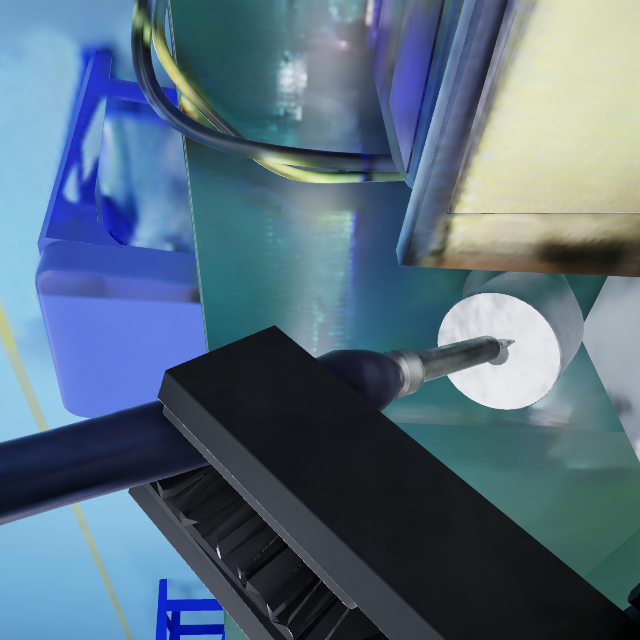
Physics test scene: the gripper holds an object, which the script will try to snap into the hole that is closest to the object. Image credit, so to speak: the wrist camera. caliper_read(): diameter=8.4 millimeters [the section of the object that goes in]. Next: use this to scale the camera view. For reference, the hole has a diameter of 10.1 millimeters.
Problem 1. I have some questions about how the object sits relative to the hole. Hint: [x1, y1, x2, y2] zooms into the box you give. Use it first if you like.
[450, 240, 600, 390]
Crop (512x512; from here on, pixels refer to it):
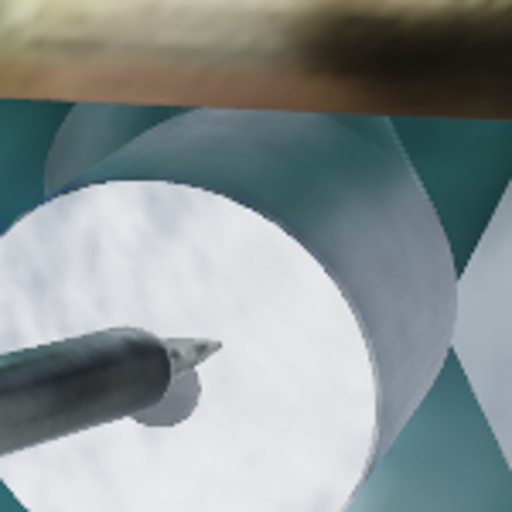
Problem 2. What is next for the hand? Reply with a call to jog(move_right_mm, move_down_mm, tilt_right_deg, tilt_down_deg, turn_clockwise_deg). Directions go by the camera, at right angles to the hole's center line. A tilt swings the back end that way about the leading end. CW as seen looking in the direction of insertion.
jog(-8.2, 8.9, 12, 7, 0)
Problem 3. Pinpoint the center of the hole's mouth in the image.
(153, 383)
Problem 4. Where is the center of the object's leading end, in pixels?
(218, 345)
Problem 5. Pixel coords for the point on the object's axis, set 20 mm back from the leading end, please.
(112, 374)
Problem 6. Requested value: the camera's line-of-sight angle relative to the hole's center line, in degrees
27
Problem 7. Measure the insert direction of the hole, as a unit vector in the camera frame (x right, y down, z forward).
[0.58, -0.28, 0.77]
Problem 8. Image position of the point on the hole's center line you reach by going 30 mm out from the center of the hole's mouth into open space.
(48, 485)
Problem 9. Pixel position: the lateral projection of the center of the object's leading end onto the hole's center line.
(129, 407)
